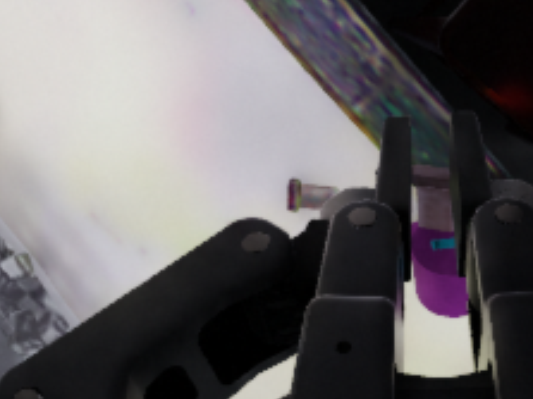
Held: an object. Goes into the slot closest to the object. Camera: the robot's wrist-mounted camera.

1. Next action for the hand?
Swing the object's tail end 11.4° towards the camera, pivoting on its leading end. Twist it 23.8° counterclockwise, as seen from its tail end. Shift the object 4.9 mm right and 0.7 mm away from the camera. Then slide it straight in.
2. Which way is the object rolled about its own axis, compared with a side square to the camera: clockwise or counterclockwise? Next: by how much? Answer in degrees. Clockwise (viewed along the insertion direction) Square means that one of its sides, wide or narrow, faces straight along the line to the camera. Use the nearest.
Clockwise, 17.9°
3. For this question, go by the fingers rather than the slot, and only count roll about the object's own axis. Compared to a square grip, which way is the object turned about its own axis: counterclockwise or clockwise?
Clockwise
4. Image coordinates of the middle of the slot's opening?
[453, 242]
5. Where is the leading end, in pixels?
[435, 228]
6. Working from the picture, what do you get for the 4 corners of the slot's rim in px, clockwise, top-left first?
[433, 240], [470, 236], [472, 244], [434, 249]
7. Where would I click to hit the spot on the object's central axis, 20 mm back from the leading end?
[433, 169]
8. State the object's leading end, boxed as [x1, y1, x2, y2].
[417, 223, 453, 233]
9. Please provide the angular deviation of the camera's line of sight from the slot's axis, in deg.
38.9°
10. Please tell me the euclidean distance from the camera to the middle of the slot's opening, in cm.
15.4 cm
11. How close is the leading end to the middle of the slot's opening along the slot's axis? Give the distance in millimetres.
7.7 mm
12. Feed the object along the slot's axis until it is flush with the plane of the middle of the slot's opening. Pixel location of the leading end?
[436, 245]
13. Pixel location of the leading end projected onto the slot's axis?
[452, 225]
